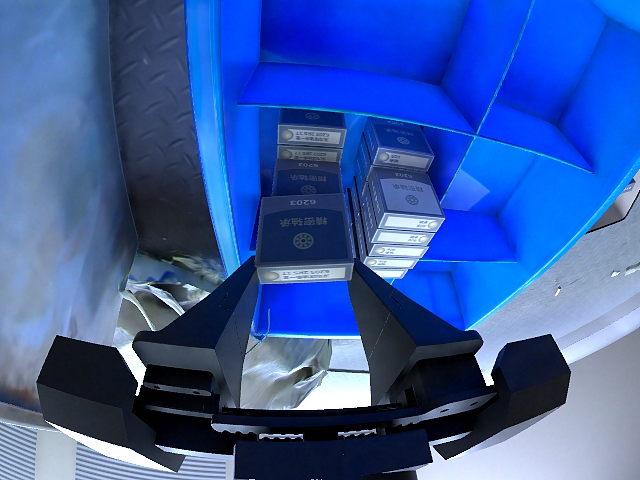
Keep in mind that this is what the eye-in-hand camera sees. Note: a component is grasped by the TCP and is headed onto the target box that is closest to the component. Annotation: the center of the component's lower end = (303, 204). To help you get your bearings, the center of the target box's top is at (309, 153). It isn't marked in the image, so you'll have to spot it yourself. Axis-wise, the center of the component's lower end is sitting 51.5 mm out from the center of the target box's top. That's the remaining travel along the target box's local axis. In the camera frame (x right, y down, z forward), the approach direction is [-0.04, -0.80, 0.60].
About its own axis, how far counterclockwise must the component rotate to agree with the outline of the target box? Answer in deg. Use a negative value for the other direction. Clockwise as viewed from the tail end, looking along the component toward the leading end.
-8
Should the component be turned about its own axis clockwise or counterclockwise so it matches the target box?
clockwise
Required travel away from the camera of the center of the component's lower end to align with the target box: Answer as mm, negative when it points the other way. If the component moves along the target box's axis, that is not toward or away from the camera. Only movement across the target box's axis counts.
2.1
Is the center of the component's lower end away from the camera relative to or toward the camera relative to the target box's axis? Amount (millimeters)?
toward, 2.1 mm
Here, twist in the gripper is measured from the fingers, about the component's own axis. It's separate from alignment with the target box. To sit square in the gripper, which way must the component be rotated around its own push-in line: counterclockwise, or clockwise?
It must be rotated clockwise, by 7 degrees.
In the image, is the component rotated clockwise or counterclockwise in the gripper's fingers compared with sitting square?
counterclockwise
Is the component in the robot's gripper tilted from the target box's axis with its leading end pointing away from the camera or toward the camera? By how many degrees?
away, 1°
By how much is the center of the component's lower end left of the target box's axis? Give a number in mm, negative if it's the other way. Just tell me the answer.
4.3
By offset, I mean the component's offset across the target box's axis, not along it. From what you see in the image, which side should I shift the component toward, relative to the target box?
The right
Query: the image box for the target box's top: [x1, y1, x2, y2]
[276, 145, 343, 162]
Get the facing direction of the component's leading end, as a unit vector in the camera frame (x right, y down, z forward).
[-0.05, -0.79, 0.61]
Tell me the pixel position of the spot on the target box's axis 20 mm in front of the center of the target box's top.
(310, 171)
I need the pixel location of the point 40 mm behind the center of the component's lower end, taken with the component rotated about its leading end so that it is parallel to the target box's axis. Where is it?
(303, 265)
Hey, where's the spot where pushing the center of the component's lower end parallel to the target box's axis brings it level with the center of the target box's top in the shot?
(303, 150)
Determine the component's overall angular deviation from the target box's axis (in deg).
1°
